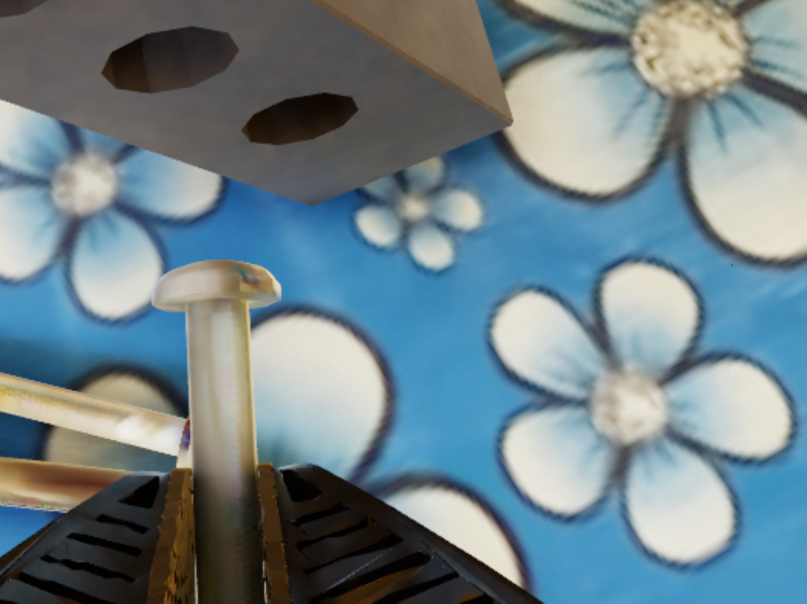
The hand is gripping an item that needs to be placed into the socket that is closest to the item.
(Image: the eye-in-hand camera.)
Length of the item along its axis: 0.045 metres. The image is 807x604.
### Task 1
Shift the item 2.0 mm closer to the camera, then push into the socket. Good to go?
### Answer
No. Tilt the item's tail end 9° right and 5° closer to the camera, pivoting on its leading end. Then make that move, and guide it straight in.
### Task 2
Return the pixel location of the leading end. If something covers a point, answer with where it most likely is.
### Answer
(214, 265)
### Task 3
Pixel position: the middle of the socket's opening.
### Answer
(170, 61)
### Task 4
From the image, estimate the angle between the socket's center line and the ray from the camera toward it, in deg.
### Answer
64
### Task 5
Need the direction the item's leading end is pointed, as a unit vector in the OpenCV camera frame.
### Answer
[-0.05, -0.96, 0.28]
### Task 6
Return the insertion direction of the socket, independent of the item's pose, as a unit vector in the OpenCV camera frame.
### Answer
[-0.20, -0.91, 0.36]
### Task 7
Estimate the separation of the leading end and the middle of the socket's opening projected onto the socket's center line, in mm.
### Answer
19.9
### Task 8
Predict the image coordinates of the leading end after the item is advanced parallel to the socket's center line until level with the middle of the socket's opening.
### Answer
(174, 70)
